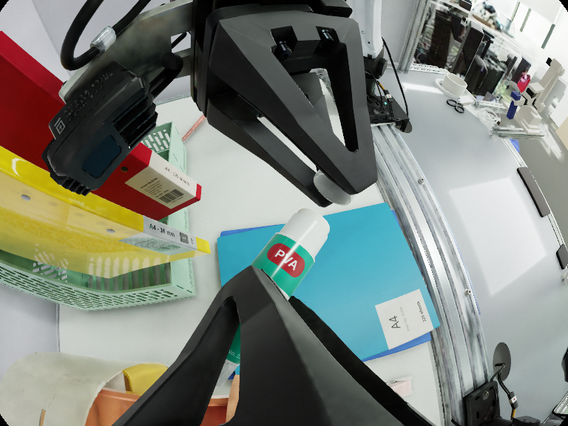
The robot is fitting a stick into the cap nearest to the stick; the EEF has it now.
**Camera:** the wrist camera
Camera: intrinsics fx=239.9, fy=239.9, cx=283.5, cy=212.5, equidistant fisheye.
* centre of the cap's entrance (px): (331, 189)
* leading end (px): (314, 220)
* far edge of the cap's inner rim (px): (326, 197)
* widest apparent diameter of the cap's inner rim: 41 px
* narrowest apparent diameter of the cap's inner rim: 20 px
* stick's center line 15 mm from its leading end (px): (294, 247)
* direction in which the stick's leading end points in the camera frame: [0.57, -0.71, 0.40]

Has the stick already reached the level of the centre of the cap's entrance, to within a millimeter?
no
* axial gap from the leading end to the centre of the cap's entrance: 15 mm
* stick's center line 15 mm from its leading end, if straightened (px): (292, 247)
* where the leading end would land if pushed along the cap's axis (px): (333, 196)

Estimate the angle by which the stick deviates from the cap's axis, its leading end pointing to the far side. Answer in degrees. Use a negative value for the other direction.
5

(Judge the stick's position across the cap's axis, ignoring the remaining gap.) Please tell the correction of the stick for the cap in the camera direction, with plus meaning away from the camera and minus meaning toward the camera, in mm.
-3 mm

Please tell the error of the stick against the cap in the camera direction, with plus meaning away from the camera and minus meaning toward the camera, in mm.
+3 mm

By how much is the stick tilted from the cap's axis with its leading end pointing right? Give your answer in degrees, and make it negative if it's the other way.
-2

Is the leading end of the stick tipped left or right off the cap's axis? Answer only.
left

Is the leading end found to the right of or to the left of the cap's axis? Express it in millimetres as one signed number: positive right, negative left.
2
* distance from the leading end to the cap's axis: 4 mm
